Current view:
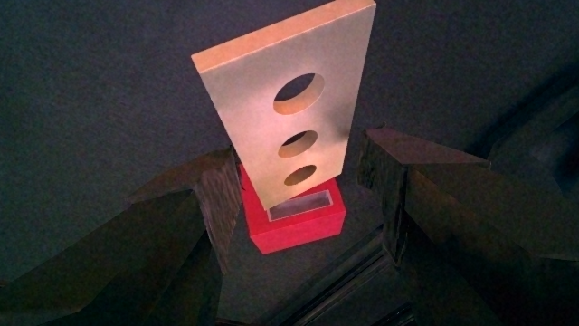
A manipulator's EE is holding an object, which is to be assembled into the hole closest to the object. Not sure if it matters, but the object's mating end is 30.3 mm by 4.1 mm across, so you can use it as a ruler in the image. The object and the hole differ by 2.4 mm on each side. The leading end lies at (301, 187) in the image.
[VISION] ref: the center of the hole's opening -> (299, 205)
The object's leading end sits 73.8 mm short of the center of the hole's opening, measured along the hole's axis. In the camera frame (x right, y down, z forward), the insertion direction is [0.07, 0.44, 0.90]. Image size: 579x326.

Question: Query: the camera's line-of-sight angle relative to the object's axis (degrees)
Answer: 21 deg

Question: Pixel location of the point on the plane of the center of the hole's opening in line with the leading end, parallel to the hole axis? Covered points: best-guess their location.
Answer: (306, 236)

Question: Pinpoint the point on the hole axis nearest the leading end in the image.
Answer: (290, 142)

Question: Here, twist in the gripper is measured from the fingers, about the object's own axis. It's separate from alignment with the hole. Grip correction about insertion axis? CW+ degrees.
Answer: +23°

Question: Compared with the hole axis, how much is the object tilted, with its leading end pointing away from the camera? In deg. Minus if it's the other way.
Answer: 1

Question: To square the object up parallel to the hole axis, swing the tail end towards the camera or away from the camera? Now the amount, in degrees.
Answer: Away, 1 deg

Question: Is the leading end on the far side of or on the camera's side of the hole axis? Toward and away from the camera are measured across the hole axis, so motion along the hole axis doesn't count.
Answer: Camera's side

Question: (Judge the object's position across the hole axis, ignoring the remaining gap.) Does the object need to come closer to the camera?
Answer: No.

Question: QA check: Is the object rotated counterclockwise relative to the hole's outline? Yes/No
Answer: Yes
